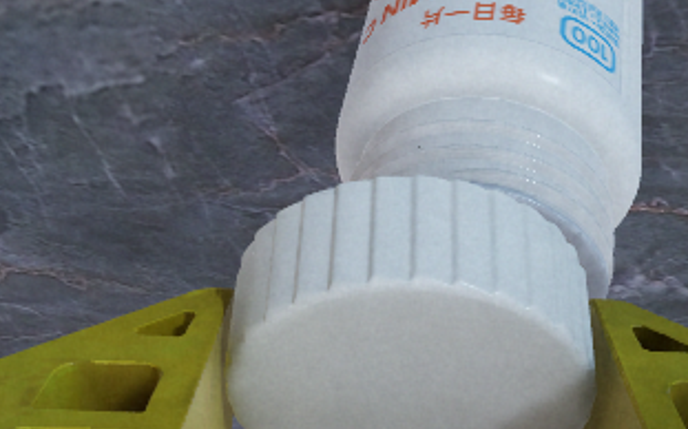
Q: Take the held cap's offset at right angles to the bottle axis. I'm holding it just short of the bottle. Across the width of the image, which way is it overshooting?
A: To the left.
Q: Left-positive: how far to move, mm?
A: -7 mm
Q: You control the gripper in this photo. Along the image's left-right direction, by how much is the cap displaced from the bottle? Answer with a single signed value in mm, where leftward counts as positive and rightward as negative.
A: +7 mm
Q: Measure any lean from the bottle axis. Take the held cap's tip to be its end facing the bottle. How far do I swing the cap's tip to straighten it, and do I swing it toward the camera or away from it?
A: 1.6°, toward the camera
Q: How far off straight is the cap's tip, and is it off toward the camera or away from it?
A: 1.6°, away from the camera
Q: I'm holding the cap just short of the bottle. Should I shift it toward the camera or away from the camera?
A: I should shift it away from the camera.
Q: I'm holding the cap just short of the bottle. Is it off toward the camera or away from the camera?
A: It's off toward the camera.
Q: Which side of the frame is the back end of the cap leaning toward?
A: Right
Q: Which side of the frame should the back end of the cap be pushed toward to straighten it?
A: Left
